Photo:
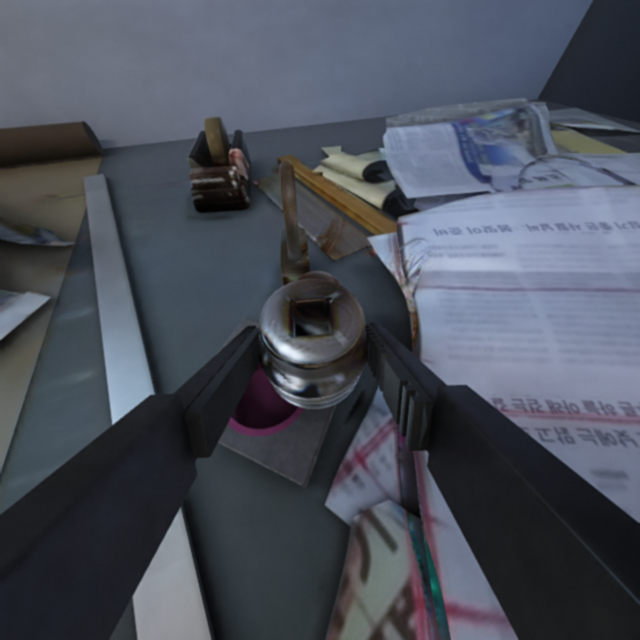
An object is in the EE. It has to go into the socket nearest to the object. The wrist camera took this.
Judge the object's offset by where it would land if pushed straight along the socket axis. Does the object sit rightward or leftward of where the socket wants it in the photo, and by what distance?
Rightward, 26.6 mm

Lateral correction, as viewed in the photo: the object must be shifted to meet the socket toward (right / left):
Left

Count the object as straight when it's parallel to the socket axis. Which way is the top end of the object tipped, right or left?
It's tipped left.

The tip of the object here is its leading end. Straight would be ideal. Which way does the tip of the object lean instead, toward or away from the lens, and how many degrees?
Away from the lens, 4°
